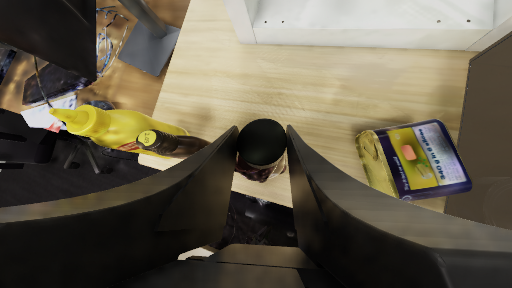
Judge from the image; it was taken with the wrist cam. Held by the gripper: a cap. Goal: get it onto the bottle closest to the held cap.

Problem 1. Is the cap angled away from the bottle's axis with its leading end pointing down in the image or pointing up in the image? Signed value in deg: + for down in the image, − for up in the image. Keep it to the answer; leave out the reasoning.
3

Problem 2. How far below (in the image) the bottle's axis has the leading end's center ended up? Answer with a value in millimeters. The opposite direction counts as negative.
-5

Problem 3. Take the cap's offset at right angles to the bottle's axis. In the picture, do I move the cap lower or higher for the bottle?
Move it lower in the picture.
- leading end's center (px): (262, 146)
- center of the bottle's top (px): (245, 153)
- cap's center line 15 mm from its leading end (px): (261, 141)
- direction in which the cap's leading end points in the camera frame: [0.10, 0.24, 0.97]
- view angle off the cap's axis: 14 degrees

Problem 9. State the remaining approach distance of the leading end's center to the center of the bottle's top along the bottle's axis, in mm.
Can't tell exactly from this far: about 0 to 16 mm. A closer look would settle it.
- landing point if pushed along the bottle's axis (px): (264, 148)
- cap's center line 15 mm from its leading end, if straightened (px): (258, 142)
